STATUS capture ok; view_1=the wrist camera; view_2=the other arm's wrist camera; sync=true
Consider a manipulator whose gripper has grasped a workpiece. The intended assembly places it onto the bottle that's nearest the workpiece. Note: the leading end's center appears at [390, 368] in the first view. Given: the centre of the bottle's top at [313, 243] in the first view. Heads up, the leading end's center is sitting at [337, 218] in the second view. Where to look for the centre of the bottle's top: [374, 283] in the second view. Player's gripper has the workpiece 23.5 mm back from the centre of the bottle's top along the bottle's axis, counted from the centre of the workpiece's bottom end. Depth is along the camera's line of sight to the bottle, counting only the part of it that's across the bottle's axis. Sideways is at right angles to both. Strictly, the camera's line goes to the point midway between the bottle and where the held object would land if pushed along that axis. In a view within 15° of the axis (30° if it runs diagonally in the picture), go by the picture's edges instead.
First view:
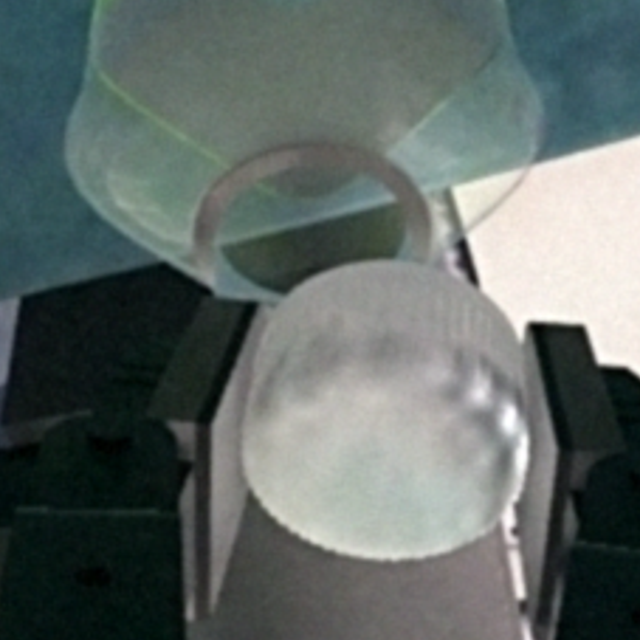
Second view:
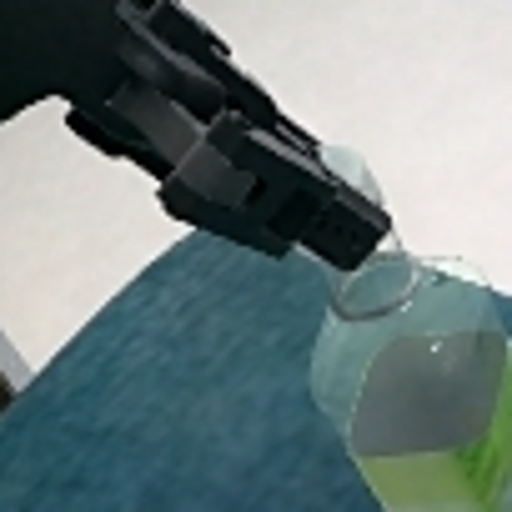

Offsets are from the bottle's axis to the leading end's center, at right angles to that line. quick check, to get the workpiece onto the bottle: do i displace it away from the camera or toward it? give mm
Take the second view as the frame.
toward the camera, 7.9 mm
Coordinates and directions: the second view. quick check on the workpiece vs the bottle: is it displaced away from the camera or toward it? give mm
away from the camera, 7.9 mm
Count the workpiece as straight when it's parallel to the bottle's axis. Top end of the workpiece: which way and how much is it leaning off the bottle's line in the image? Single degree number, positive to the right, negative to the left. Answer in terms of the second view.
-5°
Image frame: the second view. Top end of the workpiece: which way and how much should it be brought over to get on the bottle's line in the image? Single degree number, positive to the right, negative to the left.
5°
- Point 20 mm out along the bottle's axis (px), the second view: [352, 236]
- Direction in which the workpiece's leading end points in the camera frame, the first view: [0.02, -0.45, 0.89]
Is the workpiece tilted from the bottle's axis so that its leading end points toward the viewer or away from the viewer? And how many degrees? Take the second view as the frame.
Away, 10 deg
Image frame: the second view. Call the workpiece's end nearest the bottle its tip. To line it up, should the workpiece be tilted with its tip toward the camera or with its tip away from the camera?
Tilt it 10° with its tip toward the camera.
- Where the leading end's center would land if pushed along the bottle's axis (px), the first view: [373, 240]
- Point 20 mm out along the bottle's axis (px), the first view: [321, 350]
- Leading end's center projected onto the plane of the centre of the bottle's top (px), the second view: [363, 273]
